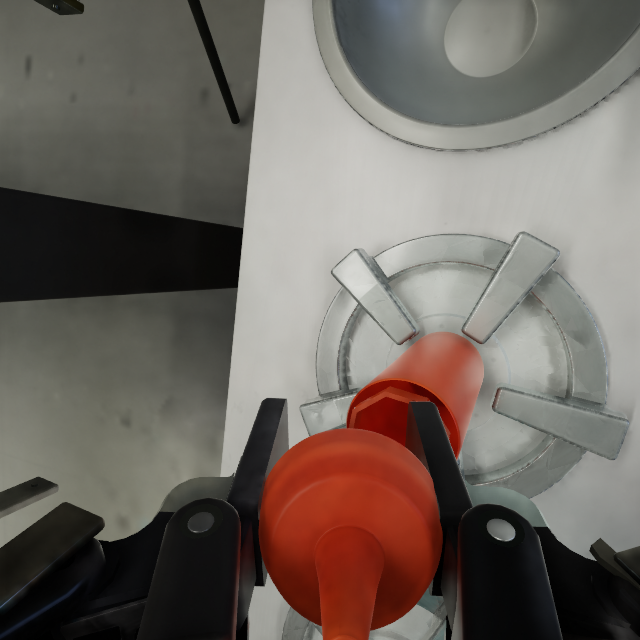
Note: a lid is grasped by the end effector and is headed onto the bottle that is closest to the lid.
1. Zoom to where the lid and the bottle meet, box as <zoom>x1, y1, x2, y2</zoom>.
<zoom>90, 250, 480, 640</zoom>
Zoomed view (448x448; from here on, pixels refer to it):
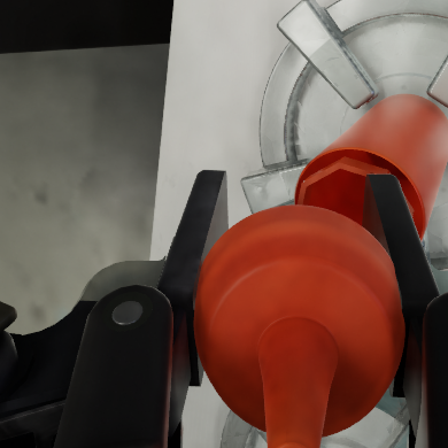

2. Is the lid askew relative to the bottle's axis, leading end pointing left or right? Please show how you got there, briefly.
Leading end at (297, 305)
20 mm back along its center line: (301, 382)
If it were straight, that would be at (249, 380)
The difference has a component of 49.8 px right
At about 7.35 px/mm, that's 49.8 / 7.35 = 6.8 mm
Its tail end leans asin(6.8 / 20) = 20° that way, so its leading end points left
Answer: Left

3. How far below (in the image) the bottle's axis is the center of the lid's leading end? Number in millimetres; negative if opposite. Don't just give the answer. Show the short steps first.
Leading end at (297, 305), bottle at (348, 221)
Gap along the axis ≈ 40.4 mm
Pushed straight on, it lands at (350, 222)
Its miss has a component of 0.7 px down in the image
Scale that way ≈ 3.96 px/mm
Offset = 0.7 / 3.96 = 0.2 mm
Answer: 0.2

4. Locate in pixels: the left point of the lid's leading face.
(194, 301)

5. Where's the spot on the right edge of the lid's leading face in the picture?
(403, 309)

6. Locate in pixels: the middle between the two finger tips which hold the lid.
(296, 208)

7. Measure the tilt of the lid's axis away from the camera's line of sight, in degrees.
27°

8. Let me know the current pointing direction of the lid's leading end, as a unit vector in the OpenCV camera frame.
[0.05, -0.06, 1.00]
